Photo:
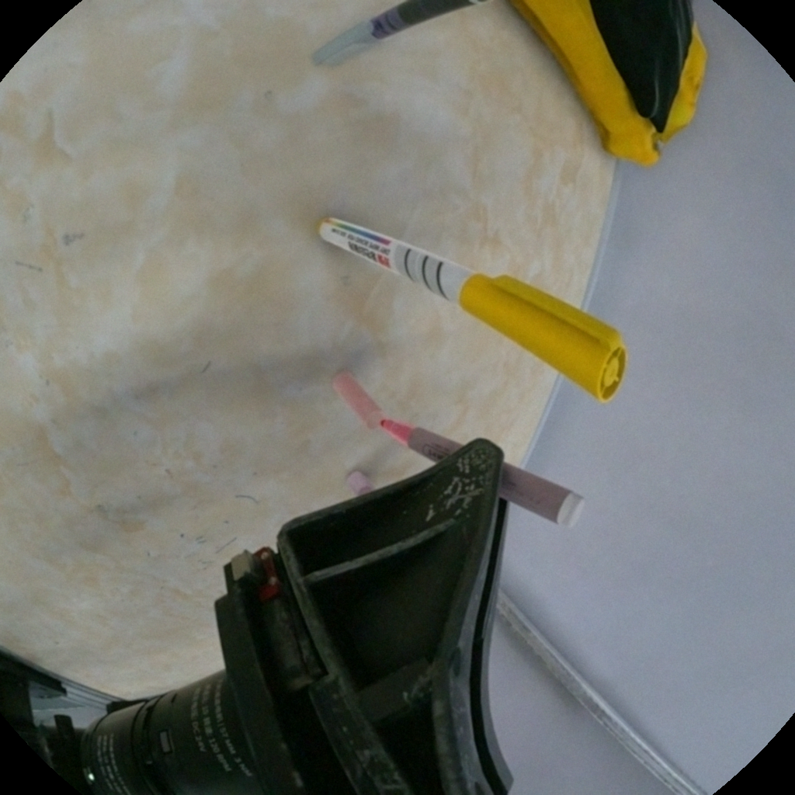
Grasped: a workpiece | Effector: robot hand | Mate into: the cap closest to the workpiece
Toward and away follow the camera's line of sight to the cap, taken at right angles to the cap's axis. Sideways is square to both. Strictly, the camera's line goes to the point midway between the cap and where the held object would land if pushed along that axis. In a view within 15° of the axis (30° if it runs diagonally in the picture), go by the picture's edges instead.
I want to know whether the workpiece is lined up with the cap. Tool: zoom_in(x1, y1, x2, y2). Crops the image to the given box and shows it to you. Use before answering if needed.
zoom_in(330, 370, 440, 480)
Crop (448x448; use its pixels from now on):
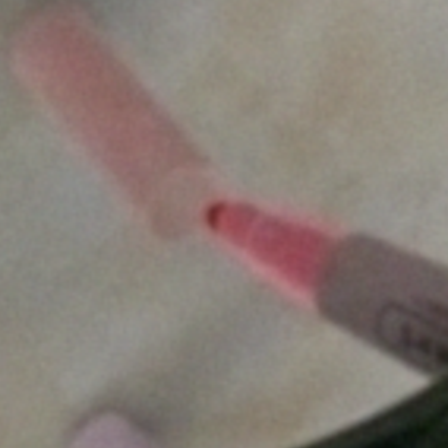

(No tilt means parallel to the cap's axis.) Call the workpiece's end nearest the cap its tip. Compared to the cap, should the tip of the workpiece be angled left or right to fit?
Right.

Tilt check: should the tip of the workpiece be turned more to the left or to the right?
right

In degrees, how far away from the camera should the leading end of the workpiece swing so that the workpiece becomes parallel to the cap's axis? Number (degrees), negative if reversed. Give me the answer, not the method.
-11

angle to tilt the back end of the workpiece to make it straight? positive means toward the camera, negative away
-11°

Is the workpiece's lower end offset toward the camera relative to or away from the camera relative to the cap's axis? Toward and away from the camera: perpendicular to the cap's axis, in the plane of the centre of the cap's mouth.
toward
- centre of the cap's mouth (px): [186, 205]
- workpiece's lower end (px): [207, 209]
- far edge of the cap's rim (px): [203, 225]
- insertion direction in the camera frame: [-0.53, -0.54, 0.65]
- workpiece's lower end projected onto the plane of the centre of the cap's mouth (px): [182, 181]
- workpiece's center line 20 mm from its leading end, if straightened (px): [295, 311]
